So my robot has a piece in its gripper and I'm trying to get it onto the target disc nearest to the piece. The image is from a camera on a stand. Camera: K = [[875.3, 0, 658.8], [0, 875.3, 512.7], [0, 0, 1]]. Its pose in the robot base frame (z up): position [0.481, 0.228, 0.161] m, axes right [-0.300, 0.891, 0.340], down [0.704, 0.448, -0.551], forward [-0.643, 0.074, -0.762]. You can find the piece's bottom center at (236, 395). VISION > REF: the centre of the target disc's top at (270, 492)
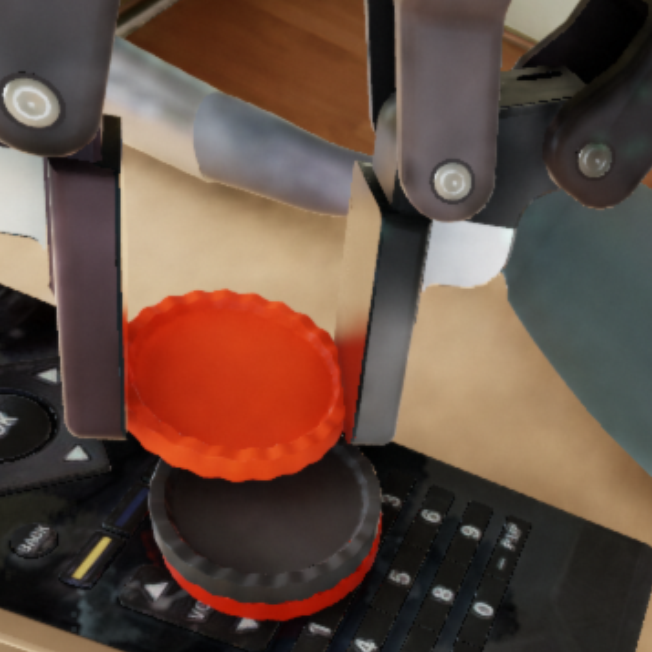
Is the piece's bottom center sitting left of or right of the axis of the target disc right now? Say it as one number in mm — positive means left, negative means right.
4.5

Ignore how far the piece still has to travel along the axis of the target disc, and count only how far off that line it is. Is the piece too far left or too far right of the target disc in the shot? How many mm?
Left, 4.5 mm

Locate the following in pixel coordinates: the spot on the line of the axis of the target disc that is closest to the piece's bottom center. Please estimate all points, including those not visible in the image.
(270, 473)

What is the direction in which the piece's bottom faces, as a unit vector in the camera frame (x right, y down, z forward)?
[-0.43, 0.51, 0.74]

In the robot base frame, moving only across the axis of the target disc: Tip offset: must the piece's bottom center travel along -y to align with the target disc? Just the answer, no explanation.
No

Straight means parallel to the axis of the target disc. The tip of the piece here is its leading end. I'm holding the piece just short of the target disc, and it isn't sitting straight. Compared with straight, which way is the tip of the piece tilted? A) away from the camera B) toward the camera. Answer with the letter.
A

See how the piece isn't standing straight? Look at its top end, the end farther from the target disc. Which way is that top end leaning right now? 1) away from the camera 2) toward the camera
2

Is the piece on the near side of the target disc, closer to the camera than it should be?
No

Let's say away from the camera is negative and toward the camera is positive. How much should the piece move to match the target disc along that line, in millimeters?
+15.1 mm

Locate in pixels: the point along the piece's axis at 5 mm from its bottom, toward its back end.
(238, 375)

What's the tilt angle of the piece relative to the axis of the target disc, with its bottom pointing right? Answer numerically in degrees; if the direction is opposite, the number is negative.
-5

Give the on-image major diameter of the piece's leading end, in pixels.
235 px

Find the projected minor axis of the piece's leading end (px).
166 px

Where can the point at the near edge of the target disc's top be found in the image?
(273, 586)

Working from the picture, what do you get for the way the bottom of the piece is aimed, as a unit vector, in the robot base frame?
[0.01, -0.10, -1.00]

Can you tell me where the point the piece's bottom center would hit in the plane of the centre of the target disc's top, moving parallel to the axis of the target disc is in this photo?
(237, 415)

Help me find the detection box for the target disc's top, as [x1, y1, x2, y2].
[148, 410, 382, 585]

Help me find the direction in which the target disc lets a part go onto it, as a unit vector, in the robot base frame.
[0.00, 0.00, -1.00]

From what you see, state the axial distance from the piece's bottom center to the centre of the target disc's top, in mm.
4.9 mm
